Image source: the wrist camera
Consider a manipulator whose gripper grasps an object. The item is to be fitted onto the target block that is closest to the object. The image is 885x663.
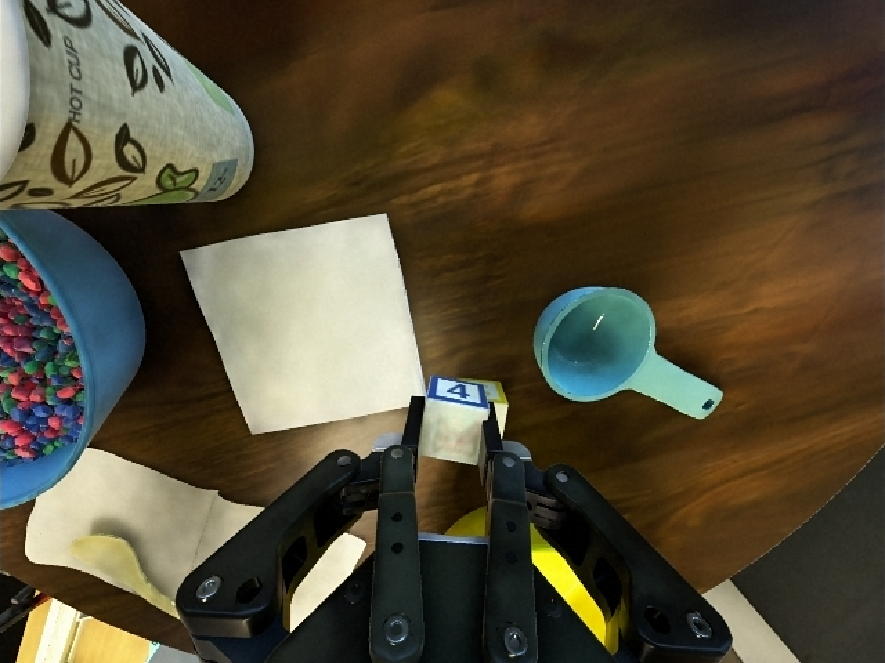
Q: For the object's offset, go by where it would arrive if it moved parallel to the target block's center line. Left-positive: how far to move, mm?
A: -13 mm
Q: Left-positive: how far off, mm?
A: 13 mm
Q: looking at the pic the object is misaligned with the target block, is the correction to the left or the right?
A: to the right
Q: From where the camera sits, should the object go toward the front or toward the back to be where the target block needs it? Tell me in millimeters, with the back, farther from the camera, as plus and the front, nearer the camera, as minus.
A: +16 mm
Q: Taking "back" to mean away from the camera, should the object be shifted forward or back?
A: back
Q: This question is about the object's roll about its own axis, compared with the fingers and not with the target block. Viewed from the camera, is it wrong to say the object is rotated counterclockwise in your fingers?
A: Yes
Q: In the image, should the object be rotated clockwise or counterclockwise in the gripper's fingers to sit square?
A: counterclockwise
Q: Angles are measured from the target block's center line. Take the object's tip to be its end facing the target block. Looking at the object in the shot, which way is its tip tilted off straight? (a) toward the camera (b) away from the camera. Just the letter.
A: b
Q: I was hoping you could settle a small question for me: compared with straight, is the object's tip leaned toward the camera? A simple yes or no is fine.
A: No
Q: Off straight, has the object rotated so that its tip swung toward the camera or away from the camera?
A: Away from the camera
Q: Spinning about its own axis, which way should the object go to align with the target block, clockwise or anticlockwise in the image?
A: It should go anticlockwise.
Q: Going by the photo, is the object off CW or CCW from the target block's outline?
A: It's off 4° CW.
